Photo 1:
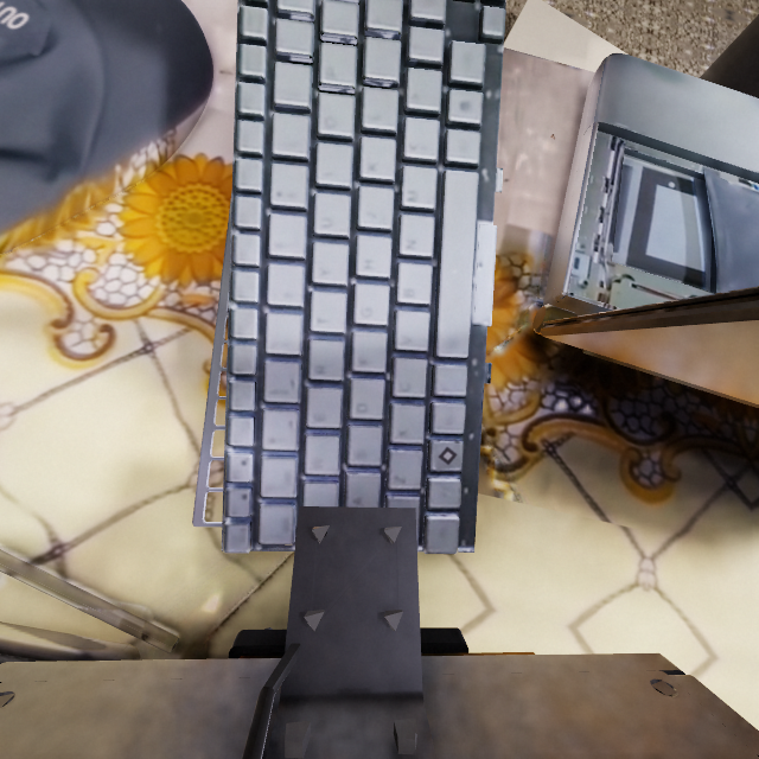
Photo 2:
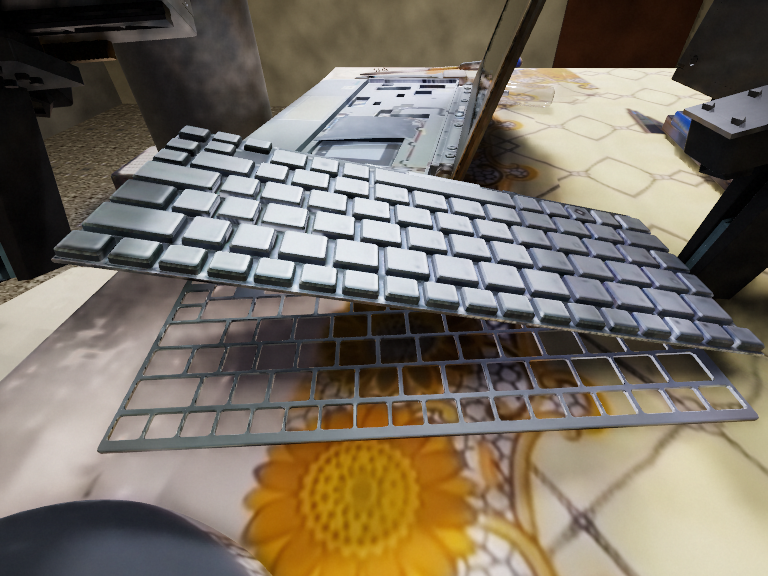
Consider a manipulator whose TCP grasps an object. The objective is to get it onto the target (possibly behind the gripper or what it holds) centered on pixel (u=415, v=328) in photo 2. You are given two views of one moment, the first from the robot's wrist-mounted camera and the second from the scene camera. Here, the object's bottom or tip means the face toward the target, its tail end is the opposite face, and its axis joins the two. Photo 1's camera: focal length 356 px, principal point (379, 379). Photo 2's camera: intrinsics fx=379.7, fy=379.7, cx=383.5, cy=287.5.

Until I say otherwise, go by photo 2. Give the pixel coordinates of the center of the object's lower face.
(440, 230)
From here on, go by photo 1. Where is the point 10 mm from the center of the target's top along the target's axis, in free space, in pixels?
(328, 260)
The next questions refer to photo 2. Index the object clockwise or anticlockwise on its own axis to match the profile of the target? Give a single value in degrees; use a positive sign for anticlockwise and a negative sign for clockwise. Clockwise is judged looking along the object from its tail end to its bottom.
0
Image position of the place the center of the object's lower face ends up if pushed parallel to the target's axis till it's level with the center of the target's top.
(435, 301)
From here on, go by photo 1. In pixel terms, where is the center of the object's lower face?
(368, 245)
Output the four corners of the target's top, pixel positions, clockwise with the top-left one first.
(245, 65), (430, 84), (435, 529), (190, 528)
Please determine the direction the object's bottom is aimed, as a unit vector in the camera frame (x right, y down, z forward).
[-0.08, -0.04, 1.00]
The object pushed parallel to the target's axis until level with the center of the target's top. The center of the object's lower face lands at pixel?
(363, 293)
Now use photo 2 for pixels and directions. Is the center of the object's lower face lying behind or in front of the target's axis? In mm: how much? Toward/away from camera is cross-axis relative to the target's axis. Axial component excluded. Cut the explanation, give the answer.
Behind, 20 mm
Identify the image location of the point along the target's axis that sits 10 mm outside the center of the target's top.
(416, 314)
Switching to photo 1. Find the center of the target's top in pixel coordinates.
(329, 270)
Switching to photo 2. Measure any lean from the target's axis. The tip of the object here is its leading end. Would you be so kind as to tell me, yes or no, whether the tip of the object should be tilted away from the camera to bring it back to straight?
Yes
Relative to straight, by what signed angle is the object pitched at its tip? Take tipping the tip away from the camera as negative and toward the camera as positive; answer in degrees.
+2°
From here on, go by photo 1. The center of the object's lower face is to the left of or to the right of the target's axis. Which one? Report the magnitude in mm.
Right, 18 mm
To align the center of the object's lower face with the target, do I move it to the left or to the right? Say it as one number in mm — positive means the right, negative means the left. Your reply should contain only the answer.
-18
